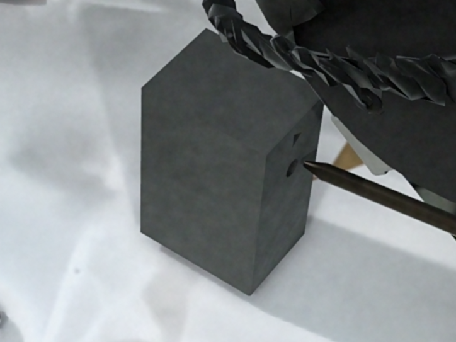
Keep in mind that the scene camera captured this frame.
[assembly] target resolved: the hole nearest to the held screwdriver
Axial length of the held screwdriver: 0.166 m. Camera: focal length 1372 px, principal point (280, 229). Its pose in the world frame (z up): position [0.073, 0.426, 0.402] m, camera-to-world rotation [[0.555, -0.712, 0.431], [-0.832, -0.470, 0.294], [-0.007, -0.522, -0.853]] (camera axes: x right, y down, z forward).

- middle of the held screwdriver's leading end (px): (304, 163)
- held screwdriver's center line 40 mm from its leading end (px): (419, 210)
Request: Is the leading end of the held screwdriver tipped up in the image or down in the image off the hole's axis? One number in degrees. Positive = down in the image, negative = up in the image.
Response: 6
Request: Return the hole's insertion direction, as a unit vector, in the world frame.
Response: [0.00, 1.00, 0.00]
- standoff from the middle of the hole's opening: 2.2 mm
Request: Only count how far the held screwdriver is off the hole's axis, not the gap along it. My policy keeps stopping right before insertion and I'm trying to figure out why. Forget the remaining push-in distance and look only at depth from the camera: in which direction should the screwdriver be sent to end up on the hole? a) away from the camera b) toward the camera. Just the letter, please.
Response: b
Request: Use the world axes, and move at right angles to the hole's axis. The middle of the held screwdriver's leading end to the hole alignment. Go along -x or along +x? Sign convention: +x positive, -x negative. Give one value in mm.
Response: -3.8
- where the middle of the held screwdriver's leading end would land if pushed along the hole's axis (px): (298, 160)
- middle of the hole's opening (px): (292, 167)
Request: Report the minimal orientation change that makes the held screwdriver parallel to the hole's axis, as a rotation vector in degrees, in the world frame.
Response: [8, 0, -2]
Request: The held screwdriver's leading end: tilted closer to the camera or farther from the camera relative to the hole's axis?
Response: farther
